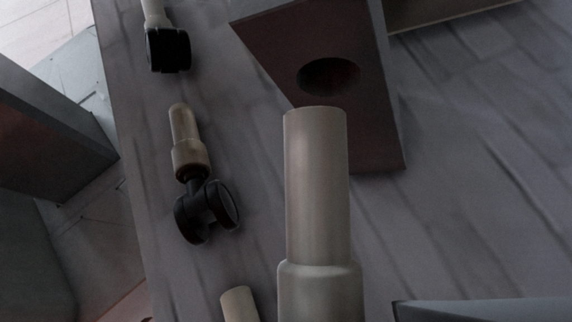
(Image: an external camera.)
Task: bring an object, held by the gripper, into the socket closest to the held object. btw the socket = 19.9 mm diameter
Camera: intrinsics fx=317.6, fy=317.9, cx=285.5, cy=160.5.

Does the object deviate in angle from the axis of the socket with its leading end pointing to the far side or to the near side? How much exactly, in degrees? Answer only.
15° to the near side
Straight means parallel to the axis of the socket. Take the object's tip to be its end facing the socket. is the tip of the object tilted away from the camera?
no
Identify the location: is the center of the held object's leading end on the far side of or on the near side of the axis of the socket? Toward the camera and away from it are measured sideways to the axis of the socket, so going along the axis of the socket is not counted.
Near side
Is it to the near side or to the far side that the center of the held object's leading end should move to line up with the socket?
Far side
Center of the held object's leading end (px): (314,113)
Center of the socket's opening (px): (328,78)
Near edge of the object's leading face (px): (313,105)
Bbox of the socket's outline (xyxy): [295, 57, 361, 96]
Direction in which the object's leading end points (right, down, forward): [-0.02, -0.99, 0.10]
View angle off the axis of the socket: 55°
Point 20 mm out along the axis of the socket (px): (330,138)
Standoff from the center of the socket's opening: 18 mm
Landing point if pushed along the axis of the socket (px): (313,54)
